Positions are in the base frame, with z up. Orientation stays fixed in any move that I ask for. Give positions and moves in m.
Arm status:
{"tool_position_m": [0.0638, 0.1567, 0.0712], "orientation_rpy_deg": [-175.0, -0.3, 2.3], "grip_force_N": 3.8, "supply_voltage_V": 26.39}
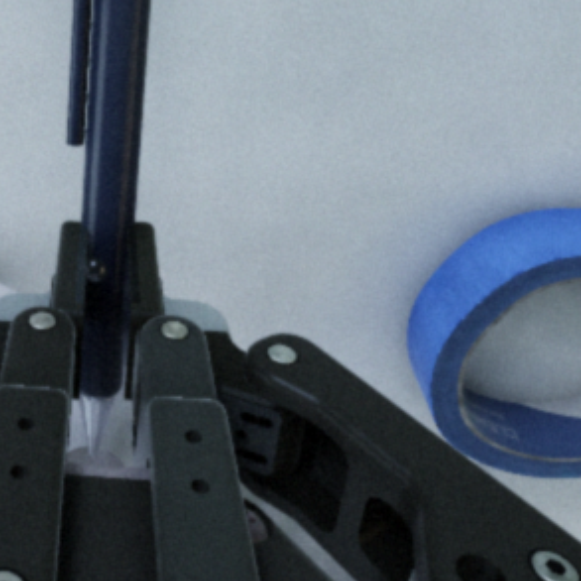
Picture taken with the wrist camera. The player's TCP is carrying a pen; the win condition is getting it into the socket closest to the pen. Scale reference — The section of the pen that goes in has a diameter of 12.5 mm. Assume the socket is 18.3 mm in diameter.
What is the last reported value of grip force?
3.8 N
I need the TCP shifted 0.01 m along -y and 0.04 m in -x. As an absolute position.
[0.0238, 0.1467, 0.0712]
